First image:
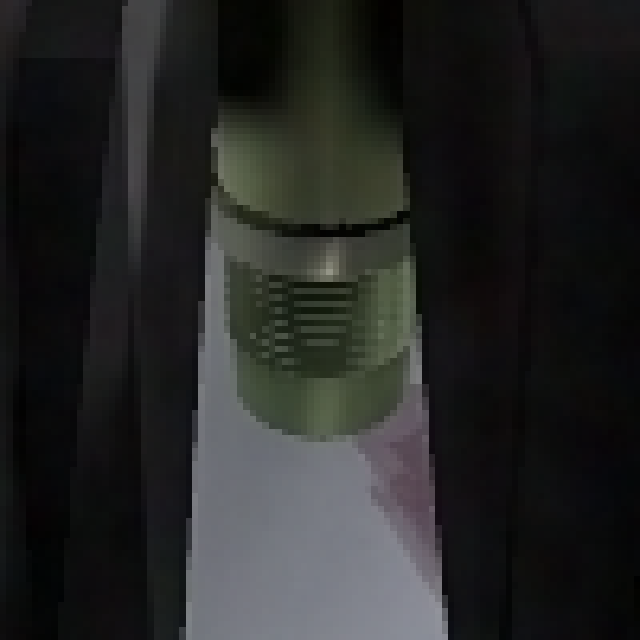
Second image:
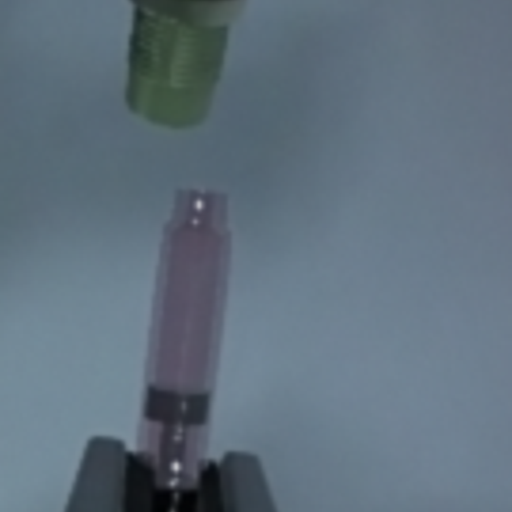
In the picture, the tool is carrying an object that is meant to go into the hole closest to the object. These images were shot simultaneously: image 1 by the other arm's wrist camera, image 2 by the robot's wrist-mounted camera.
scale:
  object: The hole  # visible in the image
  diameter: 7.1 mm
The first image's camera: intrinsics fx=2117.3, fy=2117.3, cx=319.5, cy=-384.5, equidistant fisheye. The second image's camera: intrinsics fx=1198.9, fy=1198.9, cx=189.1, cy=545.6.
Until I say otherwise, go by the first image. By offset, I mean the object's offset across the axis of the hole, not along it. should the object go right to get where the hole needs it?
no
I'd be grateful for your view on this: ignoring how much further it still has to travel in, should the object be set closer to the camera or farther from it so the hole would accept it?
closer
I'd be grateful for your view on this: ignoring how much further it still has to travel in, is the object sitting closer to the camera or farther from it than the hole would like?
farther
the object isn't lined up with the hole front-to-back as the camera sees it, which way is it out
back, away from the camera
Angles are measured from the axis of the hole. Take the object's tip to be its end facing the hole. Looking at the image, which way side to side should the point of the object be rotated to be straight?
Right
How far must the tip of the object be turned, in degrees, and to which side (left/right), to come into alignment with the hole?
26 degrees, right
